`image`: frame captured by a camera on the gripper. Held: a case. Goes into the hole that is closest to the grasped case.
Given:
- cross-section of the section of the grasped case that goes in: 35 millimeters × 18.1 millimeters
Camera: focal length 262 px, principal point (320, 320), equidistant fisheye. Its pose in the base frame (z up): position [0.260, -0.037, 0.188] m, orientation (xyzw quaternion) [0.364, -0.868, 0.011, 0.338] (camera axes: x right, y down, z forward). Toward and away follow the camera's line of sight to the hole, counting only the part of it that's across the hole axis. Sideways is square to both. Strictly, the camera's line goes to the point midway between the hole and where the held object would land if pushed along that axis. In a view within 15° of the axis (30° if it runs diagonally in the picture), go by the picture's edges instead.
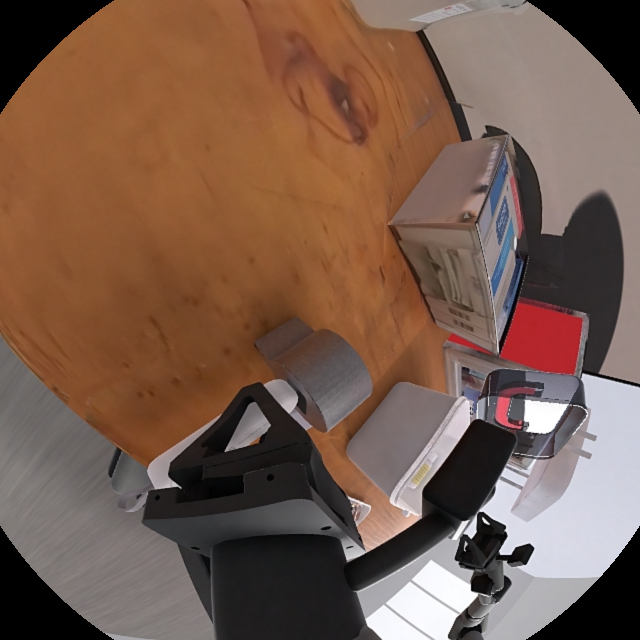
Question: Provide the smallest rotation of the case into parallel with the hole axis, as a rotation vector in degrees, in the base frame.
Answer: [-2, 1, 0]

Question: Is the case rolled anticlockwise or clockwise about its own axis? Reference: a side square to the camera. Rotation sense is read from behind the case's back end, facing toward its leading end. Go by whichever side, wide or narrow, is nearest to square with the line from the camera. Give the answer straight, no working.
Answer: Anticlockwise

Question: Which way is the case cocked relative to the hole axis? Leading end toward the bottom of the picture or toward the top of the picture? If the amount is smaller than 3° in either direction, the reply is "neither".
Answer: neither

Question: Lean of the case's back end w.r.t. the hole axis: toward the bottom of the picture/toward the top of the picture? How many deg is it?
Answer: 1.3° down

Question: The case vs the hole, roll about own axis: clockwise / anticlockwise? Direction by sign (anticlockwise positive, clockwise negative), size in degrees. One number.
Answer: 0.7

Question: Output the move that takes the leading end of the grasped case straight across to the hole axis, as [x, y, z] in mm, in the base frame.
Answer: [-7.8, 2.7, 1.1]

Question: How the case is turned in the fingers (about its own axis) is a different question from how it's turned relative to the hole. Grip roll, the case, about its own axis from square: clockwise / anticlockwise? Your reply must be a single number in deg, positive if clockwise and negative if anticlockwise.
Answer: 29.5

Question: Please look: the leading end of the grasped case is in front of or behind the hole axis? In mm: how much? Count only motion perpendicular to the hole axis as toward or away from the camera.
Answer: Can't tell exactly from this view: somewhere between 16 mm in front and 2 mm in front. A closer look or another angle would help.

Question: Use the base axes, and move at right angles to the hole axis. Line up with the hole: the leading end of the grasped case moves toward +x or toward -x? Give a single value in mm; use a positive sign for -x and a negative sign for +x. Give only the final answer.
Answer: 8

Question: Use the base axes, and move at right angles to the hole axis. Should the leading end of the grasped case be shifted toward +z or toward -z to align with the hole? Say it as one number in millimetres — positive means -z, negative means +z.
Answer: -1

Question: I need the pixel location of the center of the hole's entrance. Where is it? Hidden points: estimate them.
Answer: (297, 398)

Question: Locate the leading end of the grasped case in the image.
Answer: (292, 389)

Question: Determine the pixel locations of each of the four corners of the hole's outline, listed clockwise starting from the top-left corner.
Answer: (286, 376), (306, 398), (306, 416), (289, 397)

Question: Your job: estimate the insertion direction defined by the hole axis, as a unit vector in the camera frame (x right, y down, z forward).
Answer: [0.76, -0.48, 0.44]

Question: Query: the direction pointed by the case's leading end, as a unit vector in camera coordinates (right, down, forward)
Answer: [0.74, -0.49, 0.46]

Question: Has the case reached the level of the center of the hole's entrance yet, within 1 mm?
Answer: Yes

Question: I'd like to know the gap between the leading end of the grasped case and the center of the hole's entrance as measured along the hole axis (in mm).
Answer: 0

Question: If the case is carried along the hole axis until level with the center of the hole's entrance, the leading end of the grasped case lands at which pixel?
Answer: (292, 389)
